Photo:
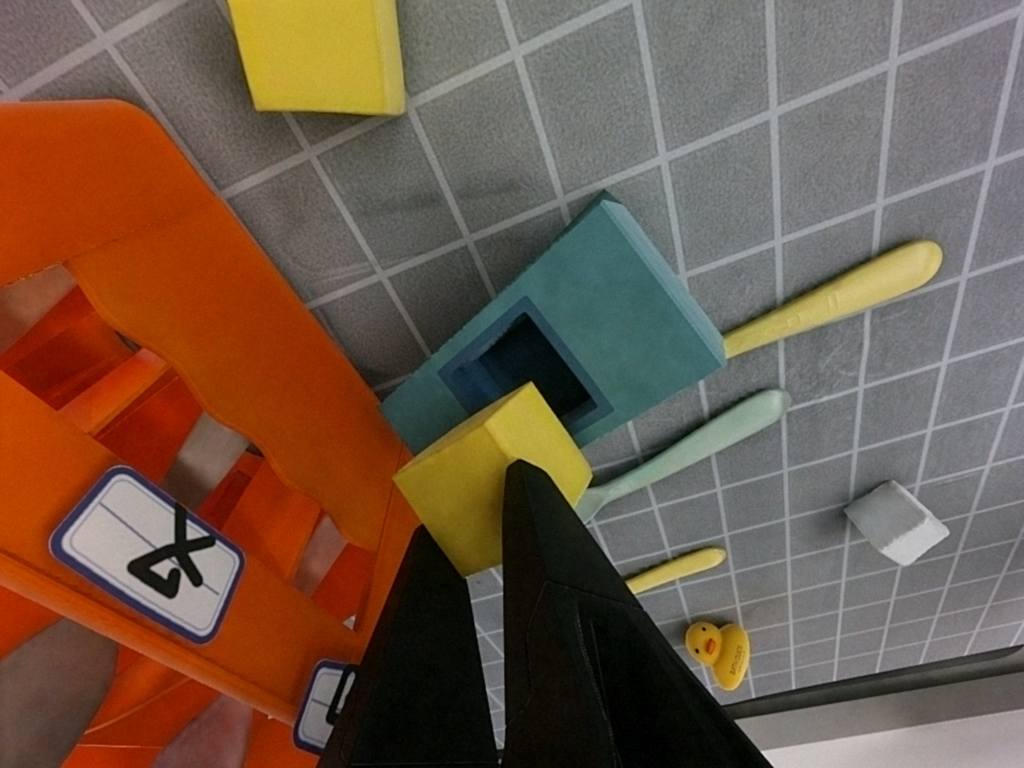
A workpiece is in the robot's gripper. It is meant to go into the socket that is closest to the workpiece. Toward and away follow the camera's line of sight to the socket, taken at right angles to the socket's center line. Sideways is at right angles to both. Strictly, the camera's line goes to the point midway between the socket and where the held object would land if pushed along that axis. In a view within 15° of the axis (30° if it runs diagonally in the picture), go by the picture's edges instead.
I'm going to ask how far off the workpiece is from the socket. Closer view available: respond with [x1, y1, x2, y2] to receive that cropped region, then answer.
[280, 200, 710, 630]
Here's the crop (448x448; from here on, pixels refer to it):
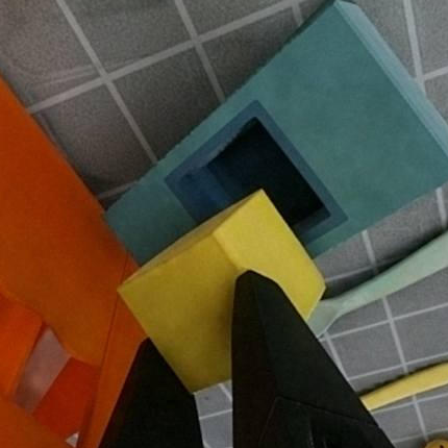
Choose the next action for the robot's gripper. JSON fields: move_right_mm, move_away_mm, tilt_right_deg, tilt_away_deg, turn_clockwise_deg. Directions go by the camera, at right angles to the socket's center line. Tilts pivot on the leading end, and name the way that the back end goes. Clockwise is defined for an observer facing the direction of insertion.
{"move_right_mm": -13.3, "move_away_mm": -12.8, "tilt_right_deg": -1, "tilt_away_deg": 1, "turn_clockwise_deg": -4}
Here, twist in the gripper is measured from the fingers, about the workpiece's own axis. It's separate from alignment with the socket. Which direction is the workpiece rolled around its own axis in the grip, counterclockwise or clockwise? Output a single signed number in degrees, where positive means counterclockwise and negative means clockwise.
-6
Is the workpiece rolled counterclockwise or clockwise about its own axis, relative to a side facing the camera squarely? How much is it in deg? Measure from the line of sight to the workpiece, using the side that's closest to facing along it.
20 degrees clockwise
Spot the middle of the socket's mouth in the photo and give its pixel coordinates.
[249, 197]
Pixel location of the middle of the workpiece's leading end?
[250, 259]
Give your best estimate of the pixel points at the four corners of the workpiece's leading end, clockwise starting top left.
[179, 237], [262, 186], [328, 284], [239, 323]
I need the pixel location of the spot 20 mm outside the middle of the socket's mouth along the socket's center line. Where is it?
[220, 222]
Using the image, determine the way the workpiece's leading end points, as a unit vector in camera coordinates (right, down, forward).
[0.37, -0.32, 0.87]
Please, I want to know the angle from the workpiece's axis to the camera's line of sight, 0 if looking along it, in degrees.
35
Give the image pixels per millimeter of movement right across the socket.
3.3
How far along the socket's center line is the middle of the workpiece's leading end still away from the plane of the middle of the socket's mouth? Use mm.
4.5 mm
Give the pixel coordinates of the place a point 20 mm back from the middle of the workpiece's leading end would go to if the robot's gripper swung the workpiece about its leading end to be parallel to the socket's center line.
[222, 292]
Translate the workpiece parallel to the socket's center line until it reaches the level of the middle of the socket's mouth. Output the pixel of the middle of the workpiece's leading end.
[255, 253]
